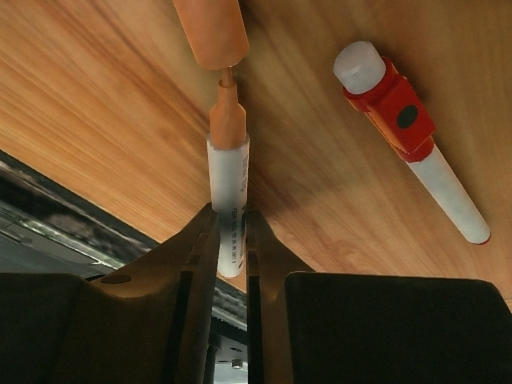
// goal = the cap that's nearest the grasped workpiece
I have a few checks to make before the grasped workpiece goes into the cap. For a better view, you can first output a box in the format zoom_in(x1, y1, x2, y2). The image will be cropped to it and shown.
zoom_in(170, 0, 330, 160)
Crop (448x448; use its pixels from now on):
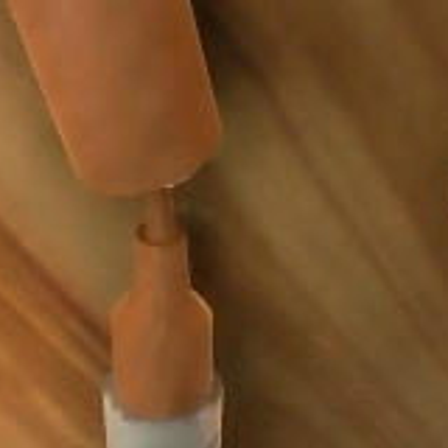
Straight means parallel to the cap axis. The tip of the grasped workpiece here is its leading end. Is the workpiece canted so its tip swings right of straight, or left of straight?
Right
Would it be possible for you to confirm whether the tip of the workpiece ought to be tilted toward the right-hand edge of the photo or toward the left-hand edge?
It ought to be tilted toward the left-hand edge.
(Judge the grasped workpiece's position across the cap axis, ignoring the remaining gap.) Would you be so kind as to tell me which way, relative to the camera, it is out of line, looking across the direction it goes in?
Away from the camera
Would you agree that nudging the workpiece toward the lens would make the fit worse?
No
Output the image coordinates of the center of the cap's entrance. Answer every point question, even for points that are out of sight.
(148, 151)
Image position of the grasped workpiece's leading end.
(160, 184)
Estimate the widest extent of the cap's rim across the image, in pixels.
131 px
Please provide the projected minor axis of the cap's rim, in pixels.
73 px
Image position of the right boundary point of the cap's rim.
(211, 130)
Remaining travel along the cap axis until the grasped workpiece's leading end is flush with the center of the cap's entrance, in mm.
4.7 mm
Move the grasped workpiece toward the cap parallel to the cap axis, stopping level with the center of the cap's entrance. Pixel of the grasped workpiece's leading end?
(144, 137)
